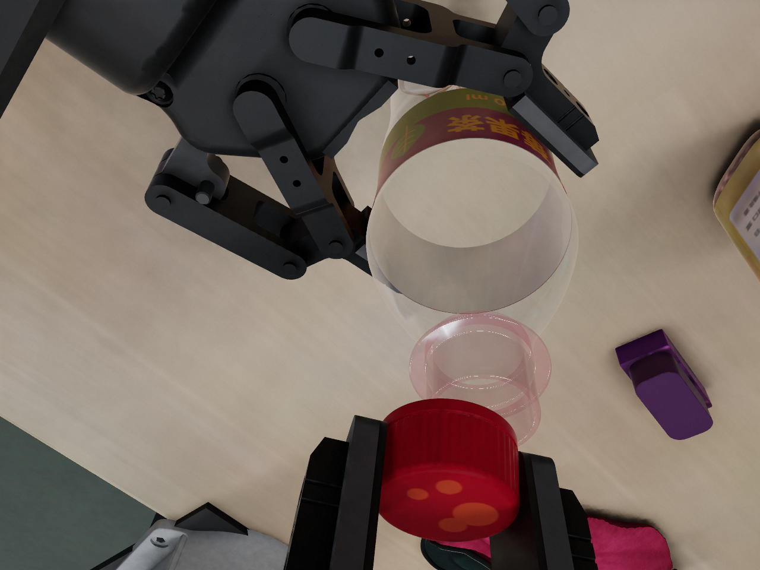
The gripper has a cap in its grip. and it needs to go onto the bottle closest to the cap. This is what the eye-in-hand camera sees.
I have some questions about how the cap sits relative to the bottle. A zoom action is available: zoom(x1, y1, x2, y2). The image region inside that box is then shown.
zoom(270, 240, 600, 570)
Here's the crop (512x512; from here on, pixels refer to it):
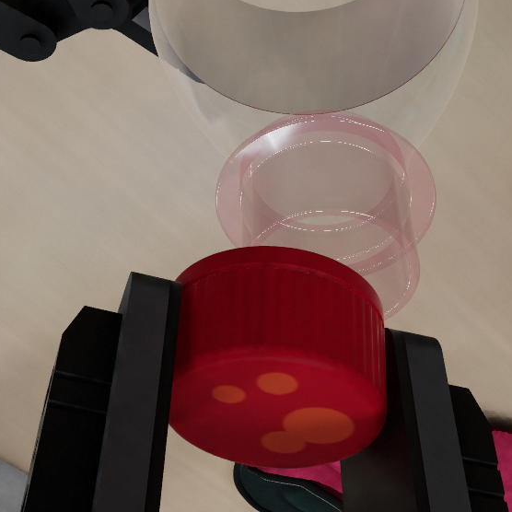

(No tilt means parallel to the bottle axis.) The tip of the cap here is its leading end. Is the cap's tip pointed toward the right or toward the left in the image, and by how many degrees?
Toward the right, 2°

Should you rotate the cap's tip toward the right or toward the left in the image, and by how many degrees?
Toward the left, 2°

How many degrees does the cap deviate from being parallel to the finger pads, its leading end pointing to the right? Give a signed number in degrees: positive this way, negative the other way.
1

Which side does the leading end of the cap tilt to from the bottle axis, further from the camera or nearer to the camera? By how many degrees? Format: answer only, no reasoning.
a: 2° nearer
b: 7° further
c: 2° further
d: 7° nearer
d

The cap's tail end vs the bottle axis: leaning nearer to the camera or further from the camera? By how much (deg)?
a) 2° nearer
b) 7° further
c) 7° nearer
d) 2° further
b

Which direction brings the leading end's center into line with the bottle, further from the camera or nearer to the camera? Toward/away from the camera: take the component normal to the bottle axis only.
Nearer

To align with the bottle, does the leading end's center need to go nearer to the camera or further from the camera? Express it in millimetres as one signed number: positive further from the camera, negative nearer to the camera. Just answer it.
-2
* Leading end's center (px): (274, 311)
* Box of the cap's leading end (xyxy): [167, 244, 383, 370]
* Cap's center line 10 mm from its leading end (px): (271, 377)
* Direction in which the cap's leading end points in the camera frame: [0.11, -0.67, 0.73]
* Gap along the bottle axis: 5 mm
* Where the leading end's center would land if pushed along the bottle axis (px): (274, 282)
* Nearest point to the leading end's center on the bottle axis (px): (331, 305)
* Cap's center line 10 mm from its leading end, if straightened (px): (273, 371)
